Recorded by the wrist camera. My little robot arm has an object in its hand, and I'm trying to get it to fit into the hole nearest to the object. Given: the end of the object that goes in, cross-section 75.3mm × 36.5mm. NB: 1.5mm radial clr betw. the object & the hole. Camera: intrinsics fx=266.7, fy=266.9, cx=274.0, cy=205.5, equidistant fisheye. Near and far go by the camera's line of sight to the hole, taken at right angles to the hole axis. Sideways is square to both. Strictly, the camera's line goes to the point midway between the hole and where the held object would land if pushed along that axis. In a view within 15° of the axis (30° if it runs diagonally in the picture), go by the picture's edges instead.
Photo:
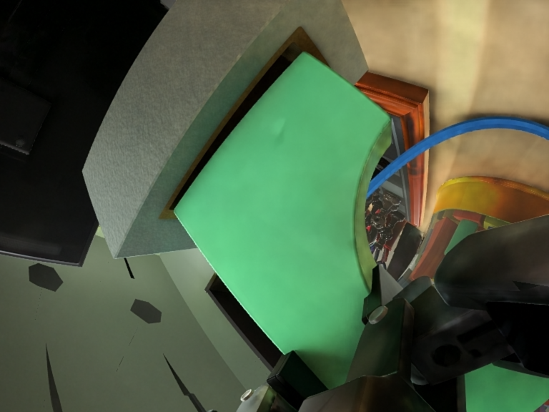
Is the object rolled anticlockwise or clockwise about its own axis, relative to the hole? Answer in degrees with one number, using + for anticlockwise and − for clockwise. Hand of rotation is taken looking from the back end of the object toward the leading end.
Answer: -1
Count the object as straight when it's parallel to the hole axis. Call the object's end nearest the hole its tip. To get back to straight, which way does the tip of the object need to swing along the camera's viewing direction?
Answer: Away from the camera
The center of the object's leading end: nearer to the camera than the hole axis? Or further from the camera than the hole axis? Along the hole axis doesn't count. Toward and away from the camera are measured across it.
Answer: Nearer
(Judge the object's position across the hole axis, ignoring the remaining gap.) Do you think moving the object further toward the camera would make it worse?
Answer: Yes
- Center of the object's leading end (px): (254, 143)
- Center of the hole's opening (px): (252, 142)
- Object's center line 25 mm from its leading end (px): (297, 187)
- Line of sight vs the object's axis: 61°
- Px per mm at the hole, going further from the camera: 1.4
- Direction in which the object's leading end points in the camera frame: [-0.64, -0.72, 0.28]
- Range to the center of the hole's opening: 10.9 cm
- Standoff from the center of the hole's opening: 2 mm
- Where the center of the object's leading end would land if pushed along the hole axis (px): (250, 139)
